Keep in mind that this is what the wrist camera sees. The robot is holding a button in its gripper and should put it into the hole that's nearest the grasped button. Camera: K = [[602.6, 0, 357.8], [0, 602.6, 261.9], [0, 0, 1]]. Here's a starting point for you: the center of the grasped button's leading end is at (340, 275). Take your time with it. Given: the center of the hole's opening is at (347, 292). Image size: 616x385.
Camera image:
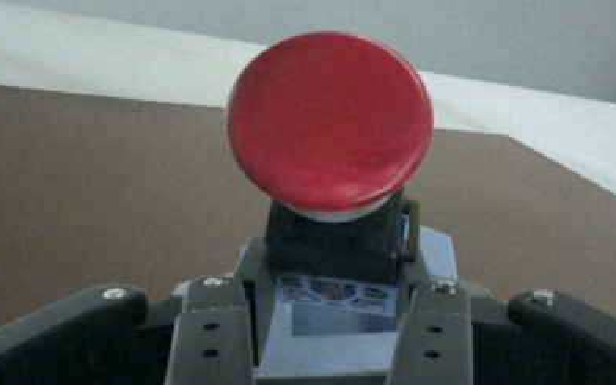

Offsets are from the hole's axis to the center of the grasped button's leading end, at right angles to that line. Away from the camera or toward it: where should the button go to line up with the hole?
Away from it
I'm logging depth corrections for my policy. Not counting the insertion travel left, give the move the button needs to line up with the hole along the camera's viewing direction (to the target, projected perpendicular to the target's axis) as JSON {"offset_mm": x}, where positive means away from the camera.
{"offset_mm": 3}
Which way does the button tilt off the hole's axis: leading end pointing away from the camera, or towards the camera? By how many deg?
away, 10°
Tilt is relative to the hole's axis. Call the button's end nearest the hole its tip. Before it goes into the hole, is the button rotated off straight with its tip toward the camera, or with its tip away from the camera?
It's rotated with its tip away from the camera.
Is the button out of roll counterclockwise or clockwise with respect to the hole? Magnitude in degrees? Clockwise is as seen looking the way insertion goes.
clockwise, 11°
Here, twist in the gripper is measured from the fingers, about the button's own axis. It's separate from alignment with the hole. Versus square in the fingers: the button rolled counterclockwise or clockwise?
clockwise
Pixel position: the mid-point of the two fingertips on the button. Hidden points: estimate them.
(334, 271)
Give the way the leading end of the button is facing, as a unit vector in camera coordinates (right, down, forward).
[0.02, 0.42, 0.91]
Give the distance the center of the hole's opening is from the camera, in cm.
19.6 cm
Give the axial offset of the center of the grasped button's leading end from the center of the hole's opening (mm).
15 mm
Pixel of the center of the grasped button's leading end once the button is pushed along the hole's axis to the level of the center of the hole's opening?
(343, 301)
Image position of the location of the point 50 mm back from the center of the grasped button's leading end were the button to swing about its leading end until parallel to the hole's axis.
(328, 157)
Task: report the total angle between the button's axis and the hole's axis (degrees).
10°
